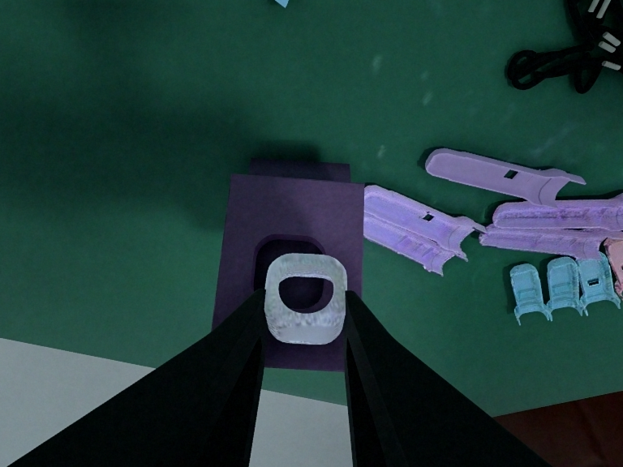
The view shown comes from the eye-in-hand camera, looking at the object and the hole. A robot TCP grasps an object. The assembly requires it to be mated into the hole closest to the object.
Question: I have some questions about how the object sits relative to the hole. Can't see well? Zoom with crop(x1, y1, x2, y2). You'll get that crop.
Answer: crop(170, 180, 410, 420)
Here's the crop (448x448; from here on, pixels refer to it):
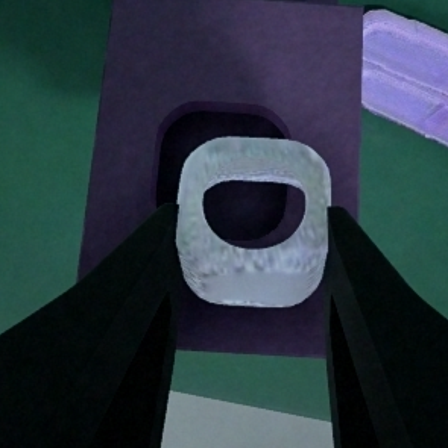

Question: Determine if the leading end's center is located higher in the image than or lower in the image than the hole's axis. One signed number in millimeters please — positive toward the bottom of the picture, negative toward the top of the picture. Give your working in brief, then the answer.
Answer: Leading end at (254, 237), hole at (222, 168)
Gap along the axis ≈ 11.3 mm
Pushed straight in, it lands at (252, 239)
Its miss has a component of 70.9 px toward the bottom of the picture
Scale that way ≈ 4.84 px/mm
Offset = 70.9 / 4.84 = 14.6 mm
Answer: 14.6

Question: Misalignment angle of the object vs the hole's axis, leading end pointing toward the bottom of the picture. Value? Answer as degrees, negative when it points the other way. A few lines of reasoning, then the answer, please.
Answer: Leading end at (254, 237)
10 mm back along its center line: (254, 213)
If it were straight, that would be at (255, 234)
The difference has a component of 21.1 px toward the top of the picture
At about 5.8 px/mm, that's 21.1 / 5.8 = 3.6 mm
Its rear end leans asin(3.6 / 10) = 21° that way, so its leading end points toward the bottom of the picture
Answer: 21
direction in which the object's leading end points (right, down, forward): [-0.02, 0.59, 0.81]
